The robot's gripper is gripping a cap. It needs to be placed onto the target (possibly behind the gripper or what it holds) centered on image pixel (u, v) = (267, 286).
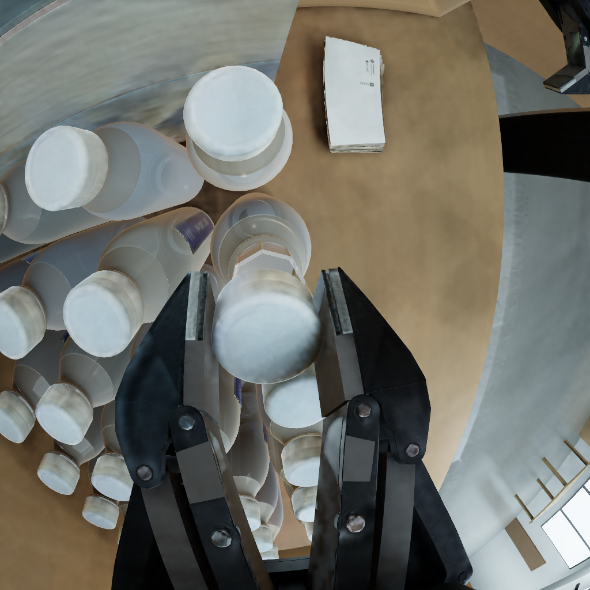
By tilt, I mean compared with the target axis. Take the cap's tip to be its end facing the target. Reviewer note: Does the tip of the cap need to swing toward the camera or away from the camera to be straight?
The tip needs to swing 6° away from the camera.
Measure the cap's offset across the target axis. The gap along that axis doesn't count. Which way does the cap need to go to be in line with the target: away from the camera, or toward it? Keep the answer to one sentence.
It needs to go toward the camera.
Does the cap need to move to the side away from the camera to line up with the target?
No
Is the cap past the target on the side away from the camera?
Yes
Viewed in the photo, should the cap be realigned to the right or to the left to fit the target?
Right
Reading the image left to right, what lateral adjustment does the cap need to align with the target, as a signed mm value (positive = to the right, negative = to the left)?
+2 mm
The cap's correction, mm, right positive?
2 mm
